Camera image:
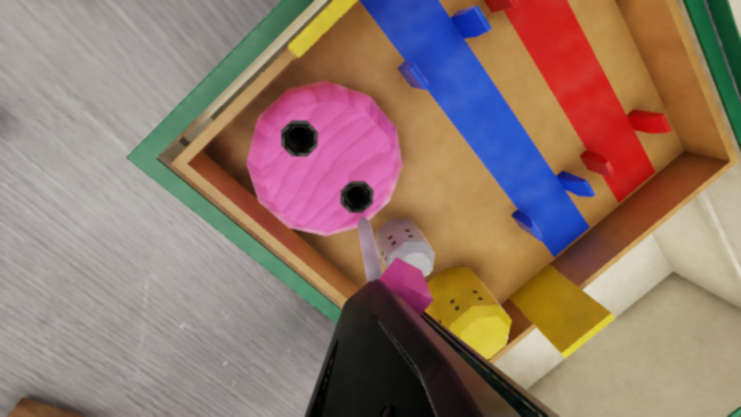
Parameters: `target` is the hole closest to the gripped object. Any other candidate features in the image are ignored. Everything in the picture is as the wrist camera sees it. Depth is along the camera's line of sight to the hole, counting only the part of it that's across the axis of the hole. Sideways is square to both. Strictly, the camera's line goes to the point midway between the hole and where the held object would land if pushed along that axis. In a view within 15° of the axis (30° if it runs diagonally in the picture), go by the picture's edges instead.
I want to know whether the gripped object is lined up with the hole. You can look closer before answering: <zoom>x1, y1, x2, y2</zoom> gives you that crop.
<zoom>320, 160, 450, 290</zoom>
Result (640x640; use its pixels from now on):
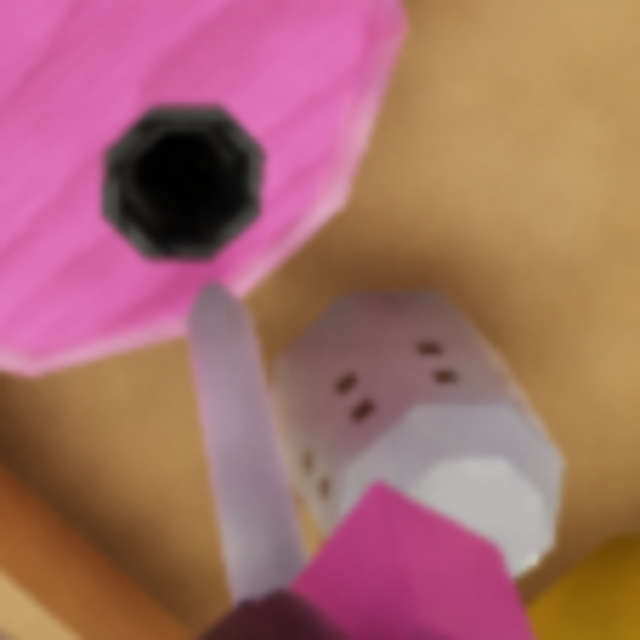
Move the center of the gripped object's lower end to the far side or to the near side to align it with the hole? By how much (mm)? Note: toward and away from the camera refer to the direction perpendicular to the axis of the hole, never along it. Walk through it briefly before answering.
Leading end at (212, 291), hole at (184, 184)
Gap along the axis ≈ 0.4 mm
Pushed straight in, it lands at (211, 289)
Its miss has a component of 106.0 px to the far side
Scale that way ≈ 15.0 px/mm
Offset = 106.0 / 15.0 = 7.1 mm
Answer: near side, 7.1 mm
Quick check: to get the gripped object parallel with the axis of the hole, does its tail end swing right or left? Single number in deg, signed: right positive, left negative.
7
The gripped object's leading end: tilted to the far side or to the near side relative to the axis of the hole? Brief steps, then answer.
If it were straight, the gripped object would be seen about 25° from end-on
It's seen about 28° from end-on
Its tail end leans 28 - 25 = 3° to the far side, so its leading end points to the near side
Answer: near side
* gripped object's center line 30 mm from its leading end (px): (270, 581)
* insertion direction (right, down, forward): [-0.20, -0.35, 0.91]
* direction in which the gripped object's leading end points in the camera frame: [-0.11, -0.44, 0.89]
